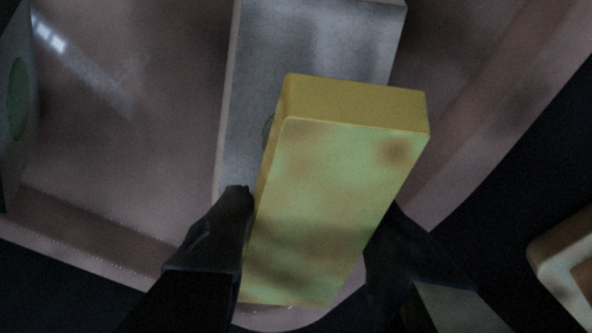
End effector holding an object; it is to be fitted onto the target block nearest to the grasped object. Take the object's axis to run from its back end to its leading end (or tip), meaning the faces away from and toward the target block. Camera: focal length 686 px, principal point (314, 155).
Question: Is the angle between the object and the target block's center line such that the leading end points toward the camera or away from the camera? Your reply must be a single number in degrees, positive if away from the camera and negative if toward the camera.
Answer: -19

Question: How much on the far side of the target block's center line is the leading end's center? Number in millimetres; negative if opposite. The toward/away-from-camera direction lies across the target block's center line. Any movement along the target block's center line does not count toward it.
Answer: +2.0

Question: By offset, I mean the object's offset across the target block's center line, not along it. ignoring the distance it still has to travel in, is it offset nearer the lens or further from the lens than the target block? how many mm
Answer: further from the lens, 2.0 mm

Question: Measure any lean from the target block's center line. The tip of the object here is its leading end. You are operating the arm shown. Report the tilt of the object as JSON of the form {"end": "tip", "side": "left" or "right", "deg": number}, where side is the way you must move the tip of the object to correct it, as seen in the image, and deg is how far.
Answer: {"end": "tip", "side": "left", "deg": 9}

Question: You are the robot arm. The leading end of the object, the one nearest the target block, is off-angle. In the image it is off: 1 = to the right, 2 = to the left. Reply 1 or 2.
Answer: 1

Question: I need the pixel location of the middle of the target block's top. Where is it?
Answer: (302, 140)

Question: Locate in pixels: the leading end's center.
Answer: (311, 195)

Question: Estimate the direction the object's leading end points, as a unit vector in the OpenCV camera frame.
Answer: [0.00, -0.82, 0.57]

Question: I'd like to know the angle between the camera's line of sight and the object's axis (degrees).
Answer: 59

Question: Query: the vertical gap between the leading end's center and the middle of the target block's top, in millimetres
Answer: 17.7

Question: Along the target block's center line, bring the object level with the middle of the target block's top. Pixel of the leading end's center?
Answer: (302, 147)
